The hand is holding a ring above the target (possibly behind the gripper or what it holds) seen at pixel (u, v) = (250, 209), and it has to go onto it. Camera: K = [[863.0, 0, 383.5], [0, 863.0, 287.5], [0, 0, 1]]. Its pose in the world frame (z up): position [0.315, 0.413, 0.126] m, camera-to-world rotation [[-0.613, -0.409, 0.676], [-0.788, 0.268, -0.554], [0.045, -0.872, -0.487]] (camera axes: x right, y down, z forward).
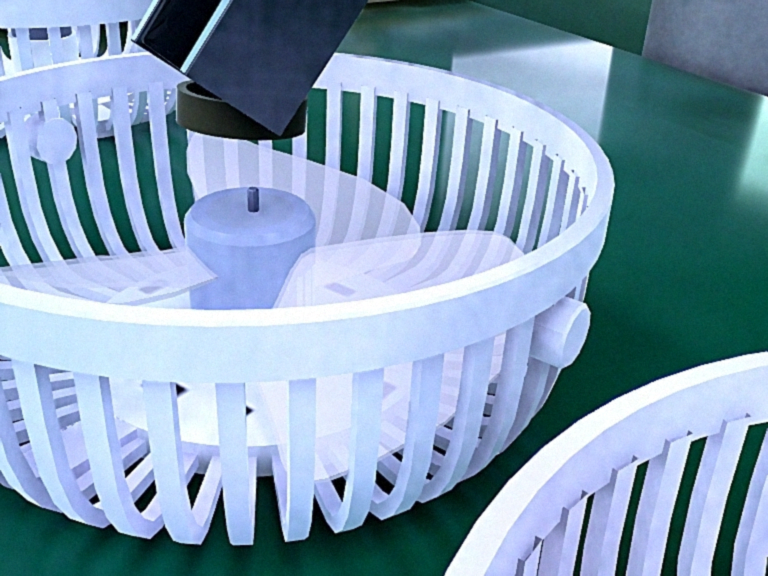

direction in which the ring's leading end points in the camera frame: [-0.11, 0.92, 0.38]

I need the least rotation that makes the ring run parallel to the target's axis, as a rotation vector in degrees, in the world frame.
[-7, -3, 0]
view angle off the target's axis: 66°
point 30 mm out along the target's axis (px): [245, 82]
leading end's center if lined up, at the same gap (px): [247, 127]

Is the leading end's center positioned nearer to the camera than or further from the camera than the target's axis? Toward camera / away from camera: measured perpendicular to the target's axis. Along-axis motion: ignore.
further

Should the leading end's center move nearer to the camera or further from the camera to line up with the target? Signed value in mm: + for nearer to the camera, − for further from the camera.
+2.0

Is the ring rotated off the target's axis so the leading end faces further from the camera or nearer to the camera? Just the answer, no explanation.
nearer
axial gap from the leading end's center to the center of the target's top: 19.9 mm
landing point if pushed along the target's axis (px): [244, 206]

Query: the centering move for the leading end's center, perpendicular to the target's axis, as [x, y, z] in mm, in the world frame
[-2.3, -0.1, 0.0]
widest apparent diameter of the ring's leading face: 129 px
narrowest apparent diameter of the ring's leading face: 28 px

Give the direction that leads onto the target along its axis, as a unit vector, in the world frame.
[0.00, 0.00, -1.00]

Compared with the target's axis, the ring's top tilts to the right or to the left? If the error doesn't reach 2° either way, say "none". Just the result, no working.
right

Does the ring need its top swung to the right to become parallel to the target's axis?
no
